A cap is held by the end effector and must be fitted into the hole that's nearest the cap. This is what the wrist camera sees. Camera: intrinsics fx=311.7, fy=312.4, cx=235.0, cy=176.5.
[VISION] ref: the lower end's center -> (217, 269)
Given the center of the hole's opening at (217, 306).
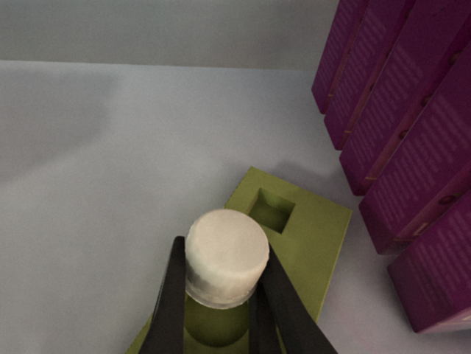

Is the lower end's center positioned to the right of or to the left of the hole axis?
left

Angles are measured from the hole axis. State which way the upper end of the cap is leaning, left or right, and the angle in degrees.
Right, 10 degrees

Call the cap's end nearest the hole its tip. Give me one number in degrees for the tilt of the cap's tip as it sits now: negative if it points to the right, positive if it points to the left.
+10°

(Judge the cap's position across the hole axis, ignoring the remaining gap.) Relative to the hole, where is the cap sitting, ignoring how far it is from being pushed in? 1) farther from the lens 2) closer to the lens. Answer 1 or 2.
1

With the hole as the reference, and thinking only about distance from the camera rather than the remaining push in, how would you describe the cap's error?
Further from the camera than the target

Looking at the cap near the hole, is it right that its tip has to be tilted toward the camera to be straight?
No

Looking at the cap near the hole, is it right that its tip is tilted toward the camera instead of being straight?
Yes
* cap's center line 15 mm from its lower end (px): (227, 247)
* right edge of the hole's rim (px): (253, 310)
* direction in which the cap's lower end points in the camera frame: [-0.28, 0.72, 0.64]
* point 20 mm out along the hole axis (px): (219, 290)
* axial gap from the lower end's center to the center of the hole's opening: 31 mm
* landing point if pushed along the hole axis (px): (214, 296)
